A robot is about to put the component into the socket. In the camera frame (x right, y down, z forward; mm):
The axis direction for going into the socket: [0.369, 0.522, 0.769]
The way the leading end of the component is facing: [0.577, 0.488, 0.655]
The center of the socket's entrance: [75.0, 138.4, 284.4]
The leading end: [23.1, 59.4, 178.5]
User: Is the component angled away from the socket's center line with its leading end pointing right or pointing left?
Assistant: right
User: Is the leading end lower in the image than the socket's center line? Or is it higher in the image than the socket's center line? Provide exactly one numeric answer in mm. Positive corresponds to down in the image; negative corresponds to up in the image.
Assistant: -6
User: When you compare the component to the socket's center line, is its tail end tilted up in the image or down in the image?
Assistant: up
